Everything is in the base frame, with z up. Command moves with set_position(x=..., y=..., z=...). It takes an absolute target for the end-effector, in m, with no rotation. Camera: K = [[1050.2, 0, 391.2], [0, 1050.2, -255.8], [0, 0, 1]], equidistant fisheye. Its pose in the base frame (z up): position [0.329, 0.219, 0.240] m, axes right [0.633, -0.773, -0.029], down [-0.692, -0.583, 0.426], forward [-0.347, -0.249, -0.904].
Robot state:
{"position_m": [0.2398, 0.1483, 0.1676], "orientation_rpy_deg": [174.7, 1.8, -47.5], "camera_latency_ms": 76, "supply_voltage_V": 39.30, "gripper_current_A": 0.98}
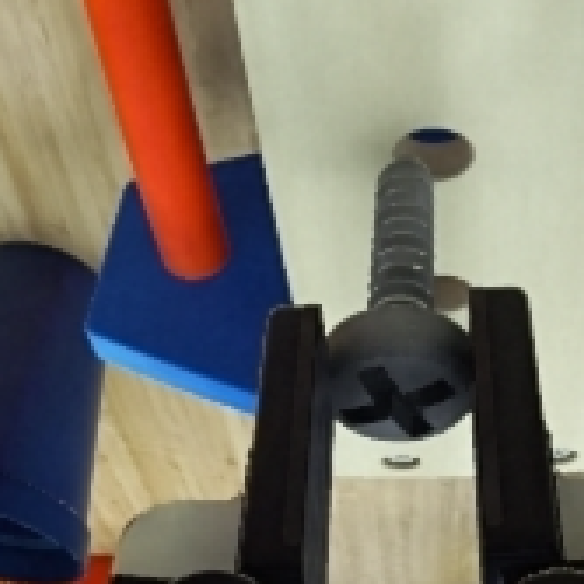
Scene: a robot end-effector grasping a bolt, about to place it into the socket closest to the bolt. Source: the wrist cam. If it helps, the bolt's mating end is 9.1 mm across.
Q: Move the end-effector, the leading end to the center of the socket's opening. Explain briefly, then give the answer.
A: Now at [0.2398, 0.1483, 0.1676]
Move by [0.0030, -0.0034, -0.0027]
x: 0.2398 + 0.0030 = 0.2428
y: 0.1483 - 0.0034 = 0.1449
z: 0.1676 - 0.0027 = 0.1649
So: set_position(x=0.2428, y=0.1449, z=0.1649)
